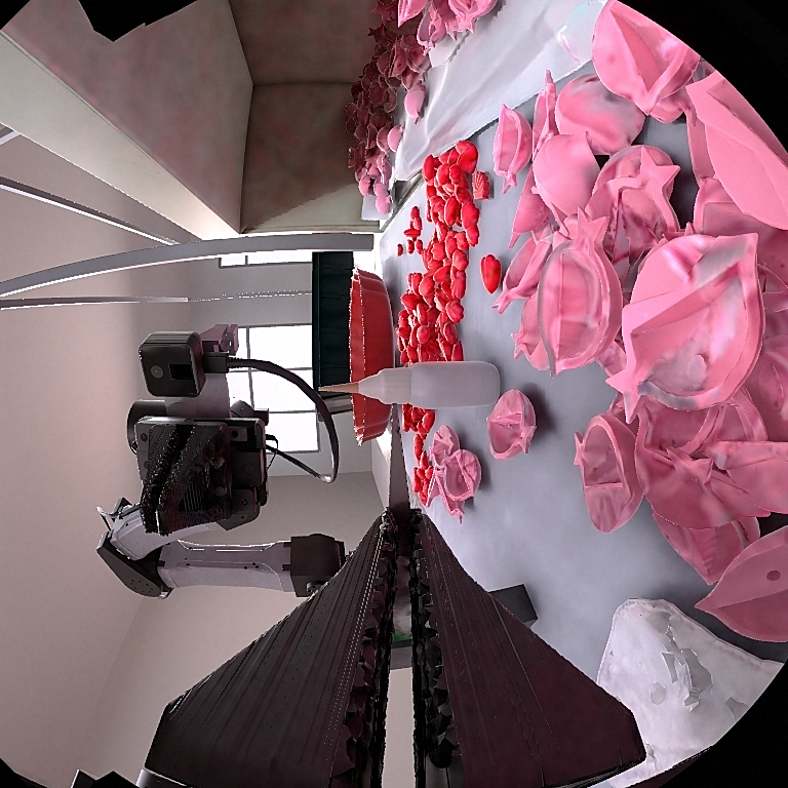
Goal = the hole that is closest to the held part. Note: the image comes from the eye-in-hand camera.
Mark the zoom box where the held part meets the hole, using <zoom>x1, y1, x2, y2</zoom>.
<zoom>360, 570, 470, 680</zoom>
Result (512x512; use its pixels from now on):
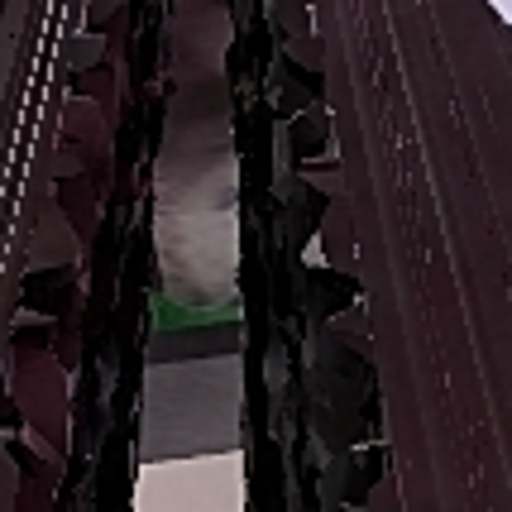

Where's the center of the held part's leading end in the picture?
(213, 300)

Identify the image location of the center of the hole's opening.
(212, 305)

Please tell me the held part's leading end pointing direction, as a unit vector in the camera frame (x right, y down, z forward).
[0.04, 0.86, 0.51]

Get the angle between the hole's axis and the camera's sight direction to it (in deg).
20°

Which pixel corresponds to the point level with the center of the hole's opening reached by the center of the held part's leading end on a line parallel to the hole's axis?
(211, 305)

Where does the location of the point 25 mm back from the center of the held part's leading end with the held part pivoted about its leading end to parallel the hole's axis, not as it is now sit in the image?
(240, 202)

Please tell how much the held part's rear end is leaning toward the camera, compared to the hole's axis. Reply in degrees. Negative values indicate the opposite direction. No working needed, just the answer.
0

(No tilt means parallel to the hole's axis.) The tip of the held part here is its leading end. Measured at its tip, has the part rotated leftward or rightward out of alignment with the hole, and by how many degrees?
Rightward, 7°

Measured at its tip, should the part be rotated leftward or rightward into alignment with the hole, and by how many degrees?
Leftward, 7°

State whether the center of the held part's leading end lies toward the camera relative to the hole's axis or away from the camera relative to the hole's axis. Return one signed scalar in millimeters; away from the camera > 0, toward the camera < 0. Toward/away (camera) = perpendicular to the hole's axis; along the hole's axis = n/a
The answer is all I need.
0.0
